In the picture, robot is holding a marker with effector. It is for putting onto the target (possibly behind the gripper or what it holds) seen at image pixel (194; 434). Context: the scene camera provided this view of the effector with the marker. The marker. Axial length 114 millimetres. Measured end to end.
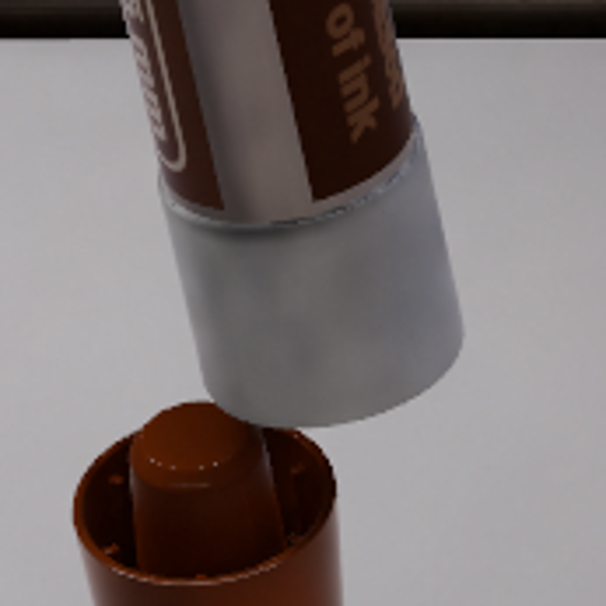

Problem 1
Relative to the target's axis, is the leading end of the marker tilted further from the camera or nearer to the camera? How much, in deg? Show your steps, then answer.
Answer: If it were straight, the marker would be seen about 51° from end-on
It's seen about 59° from end-on
Its back end leans 59 - 51 = 8° further from the camera, so its leading end points nearer to the camera
=> 8° nearer
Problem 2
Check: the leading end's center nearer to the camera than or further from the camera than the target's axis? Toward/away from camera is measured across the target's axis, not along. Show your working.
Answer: Leading end at (334, 357), target at (194, 434)
Gap along the axis ≈ 3.3 mm
Pushed straight on, it lands at (339, 395)
Its miss has a component of 19.8 px further from the camera
Scale that way ≈ 9.51 px/mm
Offset = 19.8 / 9.51 = 2.1 mm
=> Further
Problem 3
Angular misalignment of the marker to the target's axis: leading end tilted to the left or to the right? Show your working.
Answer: Leading end at (334, 357)
20 mm back along its center line: (278, 105)
If it were straight, that would be at (304, 125)
The difference has a component of 22.8 px to the left
At about 15.13 px/mm, that's 22.8 / 15.13 = 1.5 mm
Its back end leans asin(1.5 / 20) = 4° that way, so its leading end points to the right
=> Right
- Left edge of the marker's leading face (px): (203, 384)
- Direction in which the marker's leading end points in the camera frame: [0.20, 0.84, 0.50]
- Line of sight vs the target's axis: 50°
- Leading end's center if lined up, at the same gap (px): (189, 397)
